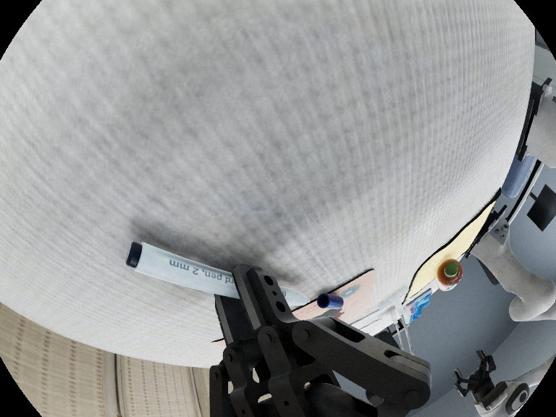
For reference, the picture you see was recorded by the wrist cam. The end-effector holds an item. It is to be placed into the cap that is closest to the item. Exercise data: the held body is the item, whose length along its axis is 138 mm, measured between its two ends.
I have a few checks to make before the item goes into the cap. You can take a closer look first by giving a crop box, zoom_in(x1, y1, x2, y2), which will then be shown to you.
zoom_in(270, 260, 370, 360)
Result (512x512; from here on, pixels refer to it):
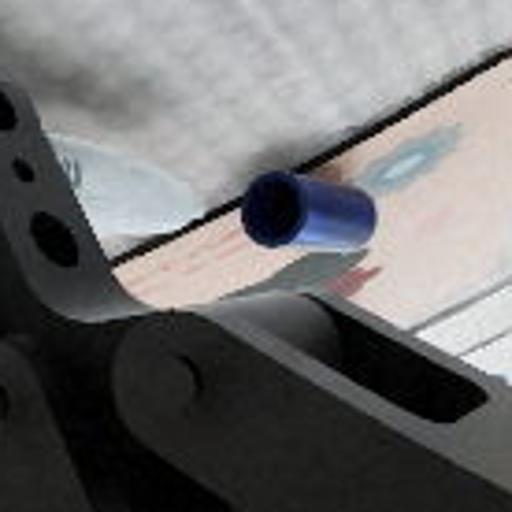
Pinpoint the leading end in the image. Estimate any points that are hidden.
[198, 209]
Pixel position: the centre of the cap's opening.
[273, 209]
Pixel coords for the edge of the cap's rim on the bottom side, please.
[267, 239]
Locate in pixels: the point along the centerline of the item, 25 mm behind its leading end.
[101, 193]
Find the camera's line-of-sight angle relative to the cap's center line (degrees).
31.0°
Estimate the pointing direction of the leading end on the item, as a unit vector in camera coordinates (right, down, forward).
[0.66, 0.41, 0.63]
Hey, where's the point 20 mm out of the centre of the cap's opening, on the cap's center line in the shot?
[214, 200]
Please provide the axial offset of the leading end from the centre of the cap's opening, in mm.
32.2 mm
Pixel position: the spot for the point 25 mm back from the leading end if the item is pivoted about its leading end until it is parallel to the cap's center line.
[100, 193]
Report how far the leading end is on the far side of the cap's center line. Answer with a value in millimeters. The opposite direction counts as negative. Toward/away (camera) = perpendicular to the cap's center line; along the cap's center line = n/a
-5.6
